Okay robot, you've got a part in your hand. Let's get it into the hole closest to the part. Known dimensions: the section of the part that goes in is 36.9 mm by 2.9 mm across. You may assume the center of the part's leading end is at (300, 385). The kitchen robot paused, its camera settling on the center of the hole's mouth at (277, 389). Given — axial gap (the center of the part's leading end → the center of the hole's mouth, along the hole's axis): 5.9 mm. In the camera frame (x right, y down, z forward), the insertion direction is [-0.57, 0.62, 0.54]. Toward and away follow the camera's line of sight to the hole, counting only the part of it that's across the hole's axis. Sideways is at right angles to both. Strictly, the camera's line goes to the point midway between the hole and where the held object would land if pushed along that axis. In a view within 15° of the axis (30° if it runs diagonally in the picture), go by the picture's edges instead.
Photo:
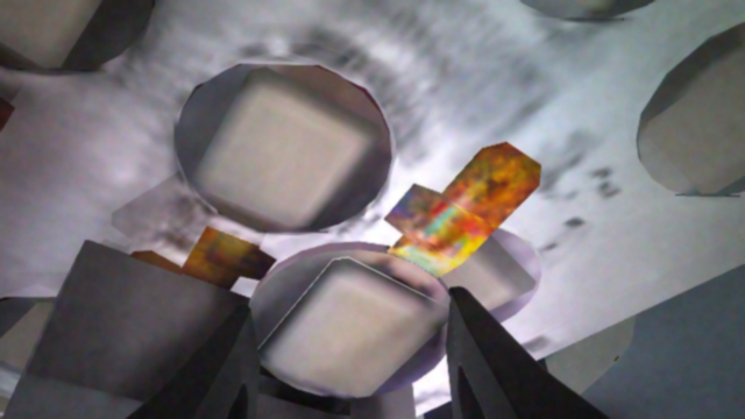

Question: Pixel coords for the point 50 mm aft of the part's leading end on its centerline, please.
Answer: (440, 231)
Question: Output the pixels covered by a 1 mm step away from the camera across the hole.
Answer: 3.7
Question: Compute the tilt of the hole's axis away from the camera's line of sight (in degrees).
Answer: 39°
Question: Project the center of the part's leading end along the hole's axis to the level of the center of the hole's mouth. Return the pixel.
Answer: (287, 397)
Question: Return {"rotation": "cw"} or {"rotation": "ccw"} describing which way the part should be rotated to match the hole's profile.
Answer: {"rotation": "ccw"}
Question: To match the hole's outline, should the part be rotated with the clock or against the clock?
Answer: against
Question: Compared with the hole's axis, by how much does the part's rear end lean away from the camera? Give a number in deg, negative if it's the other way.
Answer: 3
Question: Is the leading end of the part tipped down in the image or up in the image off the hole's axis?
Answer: Down
